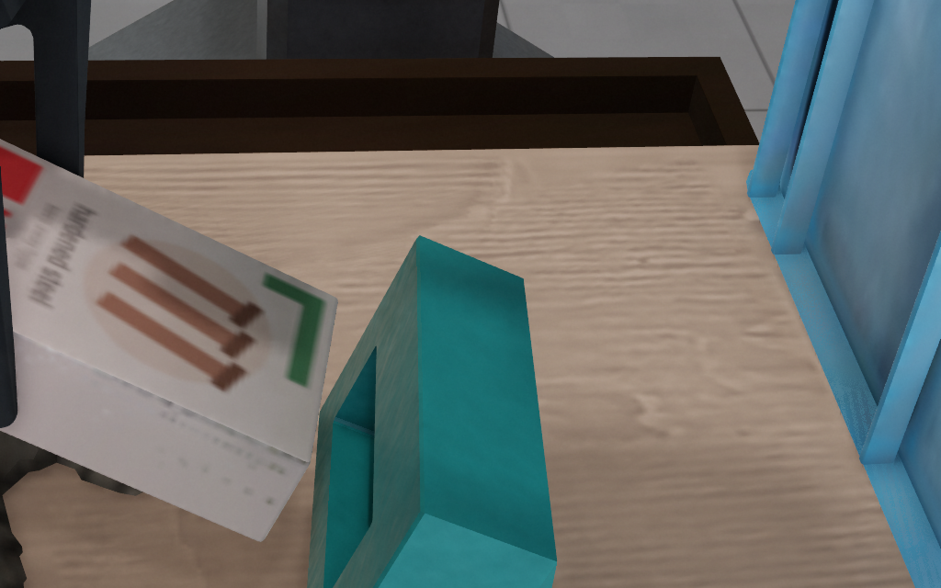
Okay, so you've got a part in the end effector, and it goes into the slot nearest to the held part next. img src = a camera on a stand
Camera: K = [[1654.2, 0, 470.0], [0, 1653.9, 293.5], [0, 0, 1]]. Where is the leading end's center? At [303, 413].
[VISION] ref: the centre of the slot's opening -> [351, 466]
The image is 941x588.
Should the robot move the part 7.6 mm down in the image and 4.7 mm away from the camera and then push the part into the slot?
Not yet. Tilt the part's rear end 3° down in the image and 2° towards the camera, pivoting on its leading end. Then make that move, and push it straight in.
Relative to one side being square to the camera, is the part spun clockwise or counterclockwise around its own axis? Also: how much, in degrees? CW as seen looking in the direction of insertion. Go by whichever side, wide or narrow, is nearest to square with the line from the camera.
Clockwise, 35°
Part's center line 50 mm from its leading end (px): [99, 325]
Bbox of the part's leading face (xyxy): [262, 297, 340, 545]
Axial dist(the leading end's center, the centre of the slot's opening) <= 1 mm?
No
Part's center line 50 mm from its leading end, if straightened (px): [95, 335]
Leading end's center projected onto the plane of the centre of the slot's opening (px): [367, 437]
